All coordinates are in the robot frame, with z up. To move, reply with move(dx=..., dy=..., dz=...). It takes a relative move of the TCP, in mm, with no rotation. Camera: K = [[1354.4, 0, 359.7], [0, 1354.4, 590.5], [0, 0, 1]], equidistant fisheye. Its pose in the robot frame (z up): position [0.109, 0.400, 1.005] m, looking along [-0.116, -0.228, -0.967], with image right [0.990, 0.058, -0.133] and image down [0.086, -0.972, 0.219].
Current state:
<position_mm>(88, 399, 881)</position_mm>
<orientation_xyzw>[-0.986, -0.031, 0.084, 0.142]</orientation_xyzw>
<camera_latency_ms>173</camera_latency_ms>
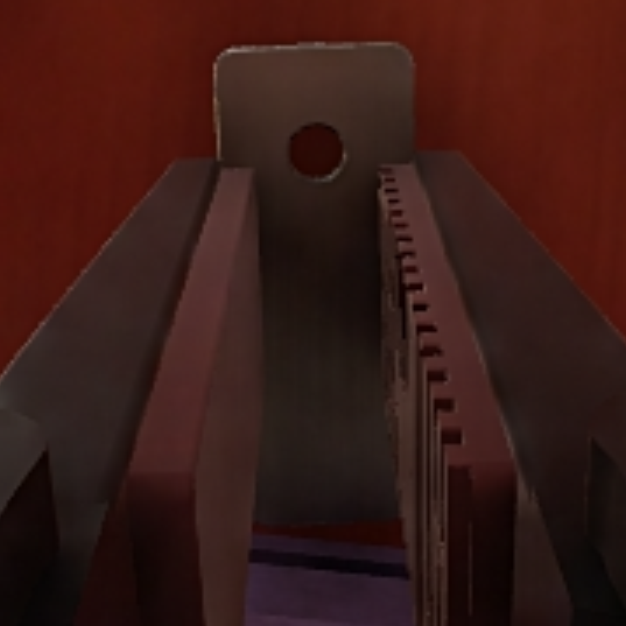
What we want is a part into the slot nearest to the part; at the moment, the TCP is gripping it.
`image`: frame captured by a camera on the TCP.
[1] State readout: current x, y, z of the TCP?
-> (88, 399, 881)
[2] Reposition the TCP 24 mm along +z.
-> move(dx=0, dy=0, dz=24)
